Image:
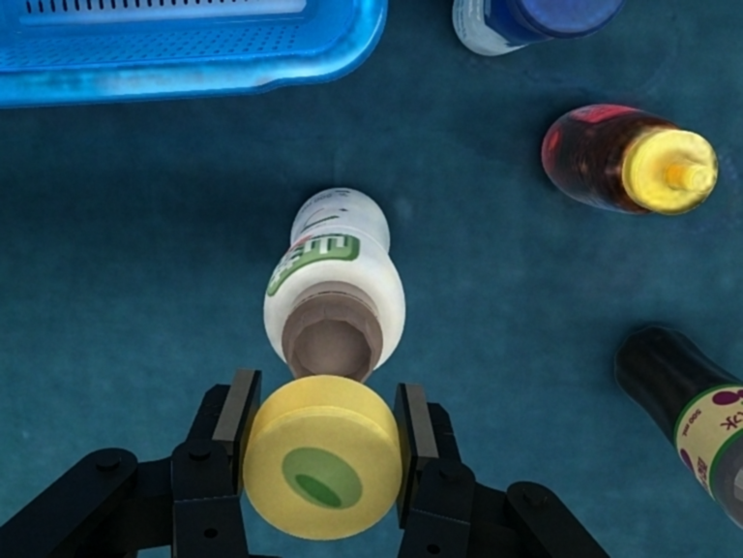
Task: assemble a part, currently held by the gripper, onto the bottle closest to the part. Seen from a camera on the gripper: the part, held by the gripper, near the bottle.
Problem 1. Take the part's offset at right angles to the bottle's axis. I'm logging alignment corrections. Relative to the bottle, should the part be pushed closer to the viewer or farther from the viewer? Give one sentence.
It should be pushed farther from the viewer.

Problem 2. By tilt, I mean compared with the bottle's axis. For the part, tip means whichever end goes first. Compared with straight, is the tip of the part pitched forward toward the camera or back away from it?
The tip is pitched forward toward the camera.

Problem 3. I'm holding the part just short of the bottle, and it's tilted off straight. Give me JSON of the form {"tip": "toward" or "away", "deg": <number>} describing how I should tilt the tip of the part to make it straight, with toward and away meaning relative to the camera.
{"tip": "away", "deg": 4}

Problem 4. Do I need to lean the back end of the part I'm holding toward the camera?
Yes.
